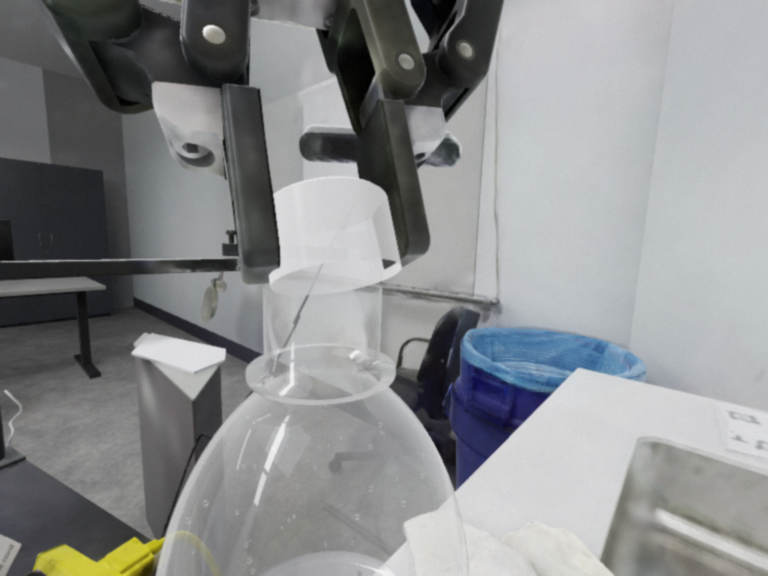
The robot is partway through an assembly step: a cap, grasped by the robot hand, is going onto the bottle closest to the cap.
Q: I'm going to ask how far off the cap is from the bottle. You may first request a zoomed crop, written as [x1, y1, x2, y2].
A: [100, 160, 400, 460]
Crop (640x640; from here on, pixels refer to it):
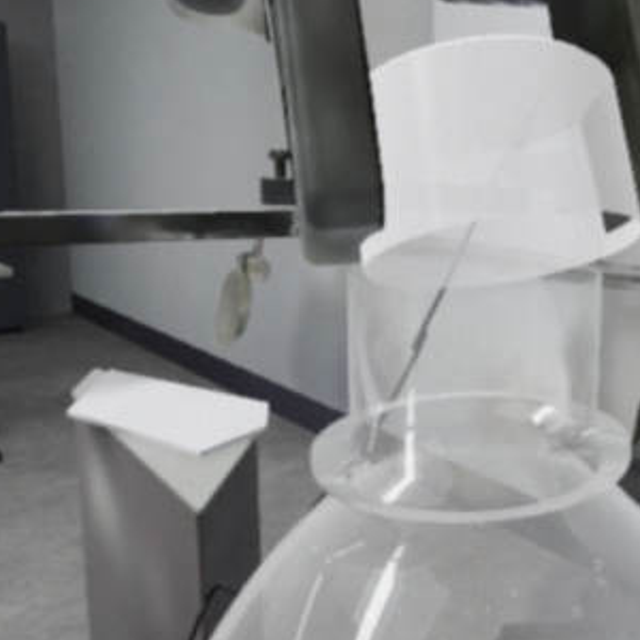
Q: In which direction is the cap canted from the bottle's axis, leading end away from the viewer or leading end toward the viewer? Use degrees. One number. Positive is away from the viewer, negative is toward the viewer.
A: -20
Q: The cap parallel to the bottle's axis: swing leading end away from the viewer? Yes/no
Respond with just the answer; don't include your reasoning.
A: yes
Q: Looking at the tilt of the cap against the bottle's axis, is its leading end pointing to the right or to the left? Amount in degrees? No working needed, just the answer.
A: right, 10°
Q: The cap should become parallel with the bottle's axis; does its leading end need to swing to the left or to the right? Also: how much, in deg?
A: left, 10°
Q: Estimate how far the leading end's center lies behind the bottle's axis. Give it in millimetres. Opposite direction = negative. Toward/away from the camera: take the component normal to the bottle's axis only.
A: 3
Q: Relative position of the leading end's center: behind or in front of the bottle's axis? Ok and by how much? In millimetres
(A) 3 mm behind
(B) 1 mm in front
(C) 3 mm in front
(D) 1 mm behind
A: A
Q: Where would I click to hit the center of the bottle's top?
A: (476,432)
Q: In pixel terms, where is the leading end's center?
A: (507,254)
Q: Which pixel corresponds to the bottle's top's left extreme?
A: (313,435)
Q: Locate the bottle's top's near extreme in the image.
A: (472,500)
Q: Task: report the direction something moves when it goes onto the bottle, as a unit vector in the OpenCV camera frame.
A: [-0.03, 0.99, 0.14]
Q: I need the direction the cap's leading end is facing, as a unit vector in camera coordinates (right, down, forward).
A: [0.18, 0.97, -0.18]
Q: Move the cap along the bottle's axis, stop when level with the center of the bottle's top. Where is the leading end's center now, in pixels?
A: (505,423)
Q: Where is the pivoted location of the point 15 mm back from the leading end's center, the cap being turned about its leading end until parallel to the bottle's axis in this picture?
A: (509,111)
